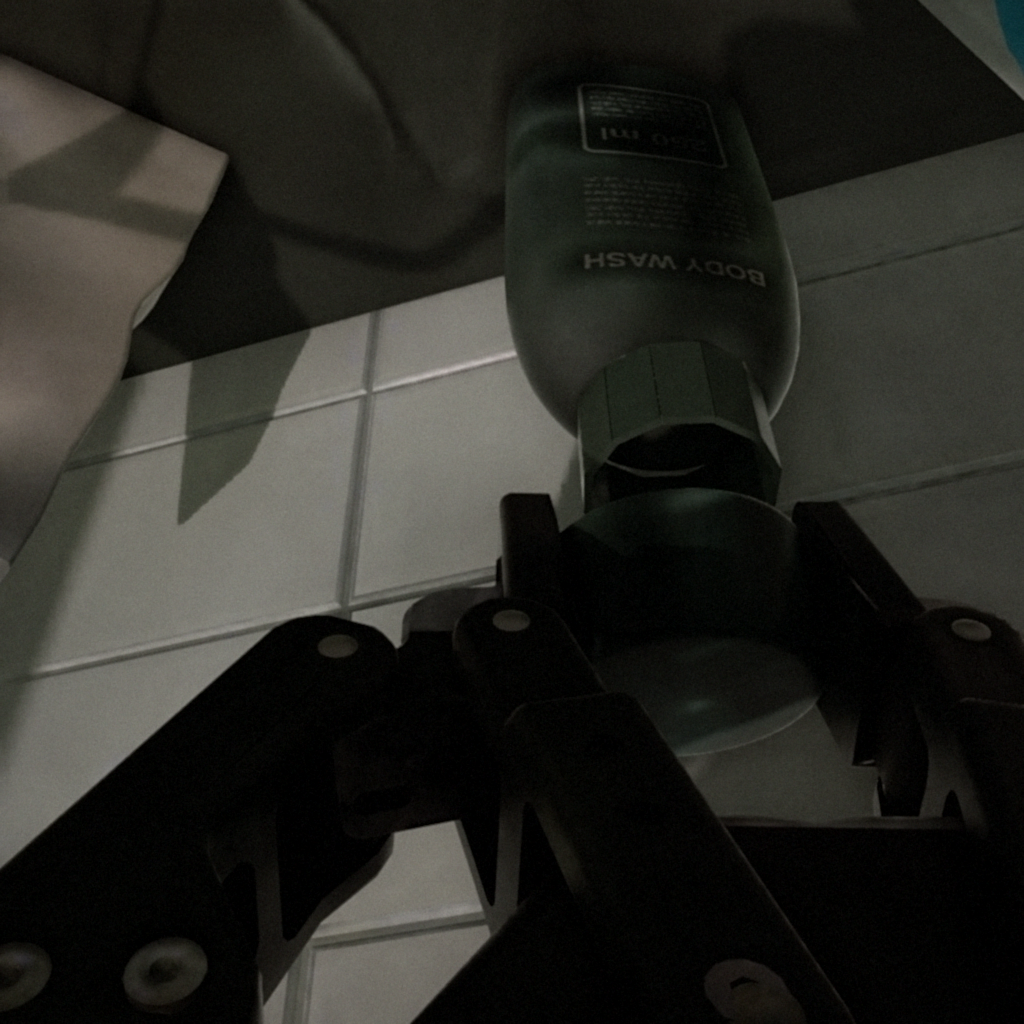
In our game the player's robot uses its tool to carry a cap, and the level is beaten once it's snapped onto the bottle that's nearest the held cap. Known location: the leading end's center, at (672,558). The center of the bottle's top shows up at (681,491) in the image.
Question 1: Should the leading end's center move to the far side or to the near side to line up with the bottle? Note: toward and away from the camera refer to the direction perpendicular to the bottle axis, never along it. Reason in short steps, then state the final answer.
Leading end at (672,558), bottle at (681,491)
Gap along the axis ≈ 23.3 mm
Pushed straight on, it lands at (655,452)
Its miss has a component of 43.3 px to the near side
Scale that way ≈ 4.47 px/mm
Offset = 43.3 / 4.47 = 9.7 mm
Final answer: Far side

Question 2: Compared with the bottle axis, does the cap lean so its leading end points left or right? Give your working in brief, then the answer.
Leading end at (672,558)
20 mm back along its center line: (687,678)
If it were straight, that would be at (689,668)
The difference has a component of 4.0 px left
At about 7.55 px/mm, that's 4.0 / 7.55 = 0.5 mm
Its back end leans asin(0.5 / 20) = 1° that way, so its leading end points right
Final answer: Right

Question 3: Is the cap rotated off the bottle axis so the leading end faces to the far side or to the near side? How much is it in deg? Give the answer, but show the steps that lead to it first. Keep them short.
Leading end at (672,558)
20 mm back along its center line: (687,678)
If it were straight, that would be at (689,668)
The difference has a component of 10.5 px to the far side
At about 4.53 px/mm, that's 10.5 / 4.53 = 2.3 mm
Its back end leans asin(2.3 / 20) = 7° that way, so its leading end points to the near side
Final answer: Near side, 7°

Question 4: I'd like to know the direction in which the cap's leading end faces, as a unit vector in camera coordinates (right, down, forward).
[-0.02, -0.78, 0.62]

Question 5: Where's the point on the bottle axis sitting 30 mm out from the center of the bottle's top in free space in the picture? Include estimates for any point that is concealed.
(706,632)

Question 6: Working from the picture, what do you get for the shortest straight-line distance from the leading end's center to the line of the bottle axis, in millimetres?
10.2 mm
